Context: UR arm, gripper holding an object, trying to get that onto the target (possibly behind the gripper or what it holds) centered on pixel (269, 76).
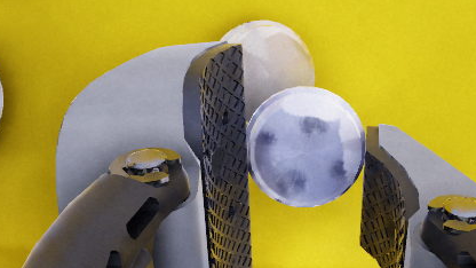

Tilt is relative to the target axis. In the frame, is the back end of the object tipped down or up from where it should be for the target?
down
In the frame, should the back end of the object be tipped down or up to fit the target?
up
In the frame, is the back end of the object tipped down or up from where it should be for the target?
down
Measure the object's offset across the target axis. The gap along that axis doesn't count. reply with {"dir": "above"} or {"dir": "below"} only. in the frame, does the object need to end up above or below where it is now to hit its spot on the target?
{"dir": "above"}
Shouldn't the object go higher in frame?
Yes
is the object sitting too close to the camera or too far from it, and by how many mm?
too far from the camera, 6.1 mm
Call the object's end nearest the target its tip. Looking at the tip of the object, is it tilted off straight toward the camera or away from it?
Away
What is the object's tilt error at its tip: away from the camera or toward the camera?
The tip is off by 20° away from the camera.
